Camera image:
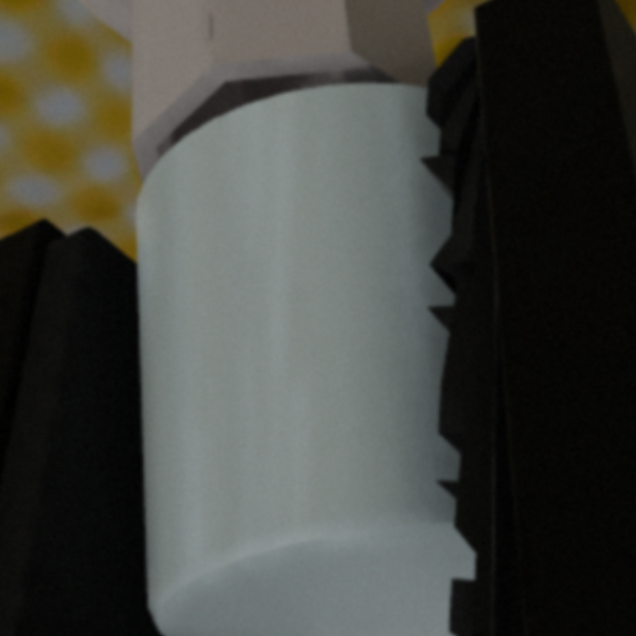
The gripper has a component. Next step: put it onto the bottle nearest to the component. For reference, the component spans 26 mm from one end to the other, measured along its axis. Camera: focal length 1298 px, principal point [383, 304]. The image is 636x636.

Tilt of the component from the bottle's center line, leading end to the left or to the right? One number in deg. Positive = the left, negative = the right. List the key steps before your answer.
Leading end at [342, 206]
20 mm back along its center line: [378, 504]
If it were straight, that would be at [375, 483]
The difference has a component of 2.1 px to the right
At about 18.09 px/mm, that's 2.1 / 18.09 = 0.1 mm
Its rear end leans asin(0.1 / 20) = 0° that way
So: 0
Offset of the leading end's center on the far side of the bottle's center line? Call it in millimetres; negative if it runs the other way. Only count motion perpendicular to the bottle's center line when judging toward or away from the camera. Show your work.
Leading end at [342, 206], bottle at [294, 170]
Gap along the axis ≈ 1.9 mm
Pushed straight on, it lands at [339, 184]
Its miss has a component of 18.8 px further from the camera
Scale that way ≈ 10.61 px/mm
Offset = 18.8 / 10.61 = 1.8 mm
So: 1.8
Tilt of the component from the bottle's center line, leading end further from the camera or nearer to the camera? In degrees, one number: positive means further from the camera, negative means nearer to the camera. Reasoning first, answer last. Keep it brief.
If it were straight, the component would be seen about 49° from end-on
It's seen about 57° from end-on
Its rear end leans 57 - 49 = 8° further from the camera, so its leading end points nearer to the camera
So: -8
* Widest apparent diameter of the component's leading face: 409 px
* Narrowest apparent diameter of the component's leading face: 224 px
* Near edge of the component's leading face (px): [332, 78]
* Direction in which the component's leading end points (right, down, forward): [-0.12, -0.87, 0.48]
